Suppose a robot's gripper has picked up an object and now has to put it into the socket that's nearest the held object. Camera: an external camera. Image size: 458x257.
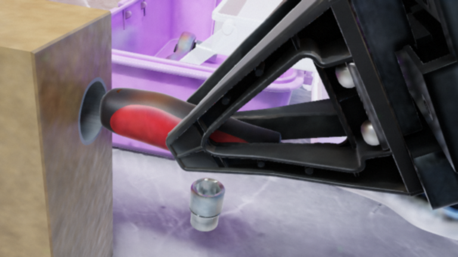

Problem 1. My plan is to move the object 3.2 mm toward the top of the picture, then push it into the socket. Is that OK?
No. That move goes the wrong way. Swing the object's rear end 6° toward the top of the picture and 3° to the near side, pivoting on its leading end. Move the object 3.2 mm toward the bottom of the picture. Then push it straight in.
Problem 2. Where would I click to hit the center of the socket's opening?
(94, 111)
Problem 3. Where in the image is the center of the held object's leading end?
(103, 104)
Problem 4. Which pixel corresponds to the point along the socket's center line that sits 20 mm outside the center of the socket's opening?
(144, 120)
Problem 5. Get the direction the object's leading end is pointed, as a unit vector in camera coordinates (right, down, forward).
[-0.96, -0.28, 0.04]
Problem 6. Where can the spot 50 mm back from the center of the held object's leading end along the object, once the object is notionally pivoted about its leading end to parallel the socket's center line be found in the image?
(231, 128)
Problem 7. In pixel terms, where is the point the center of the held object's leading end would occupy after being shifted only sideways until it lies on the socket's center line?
(100, 112)
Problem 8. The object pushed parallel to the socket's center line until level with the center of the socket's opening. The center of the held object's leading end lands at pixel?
(96, 103)
